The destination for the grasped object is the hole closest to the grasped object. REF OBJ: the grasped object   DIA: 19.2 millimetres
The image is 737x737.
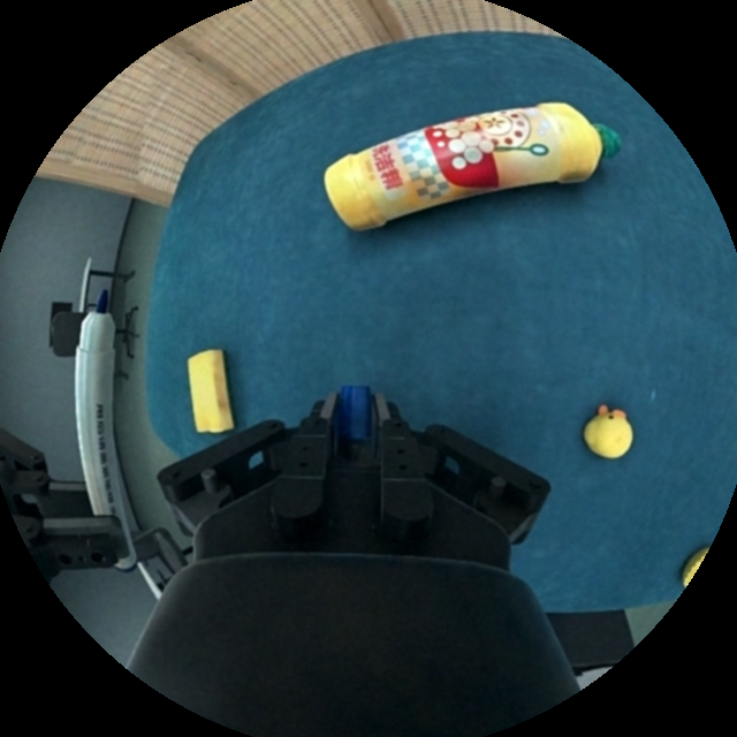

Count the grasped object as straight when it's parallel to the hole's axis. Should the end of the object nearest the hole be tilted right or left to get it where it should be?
left
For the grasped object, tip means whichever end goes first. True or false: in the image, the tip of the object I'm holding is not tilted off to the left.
True
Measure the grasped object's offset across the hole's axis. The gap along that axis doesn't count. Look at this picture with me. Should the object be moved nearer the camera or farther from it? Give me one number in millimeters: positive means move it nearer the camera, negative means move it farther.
+12 mm
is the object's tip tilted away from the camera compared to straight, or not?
no
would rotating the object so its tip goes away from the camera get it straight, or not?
yes
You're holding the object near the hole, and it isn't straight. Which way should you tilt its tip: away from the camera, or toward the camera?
away
